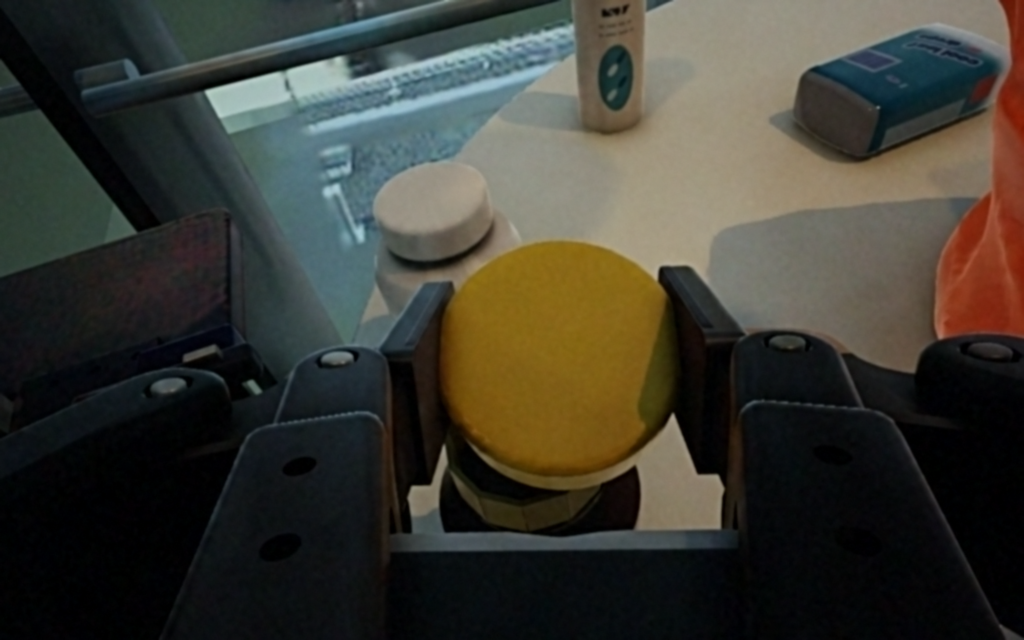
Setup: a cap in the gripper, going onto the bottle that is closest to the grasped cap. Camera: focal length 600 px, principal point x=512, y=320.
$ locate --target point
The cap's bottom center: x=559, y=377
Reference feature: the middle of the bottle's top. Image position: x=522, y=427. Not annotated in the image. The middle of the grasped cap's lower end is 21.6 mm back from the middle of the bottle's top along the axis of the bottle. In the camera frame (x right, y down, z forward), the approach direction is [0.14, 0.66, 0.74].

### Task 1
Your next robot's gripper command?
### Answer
Tilt the cap's top 17.6° away from the viewer, pivoting on its bottom. Shift the cap 9 mm to the left and 4 mm away from the viewer. Then guide it straight on.
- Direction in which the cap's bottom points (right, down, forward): [0.09, 0.41, 0.91]
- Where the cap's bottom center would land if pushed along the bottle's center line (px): x=568, y=436
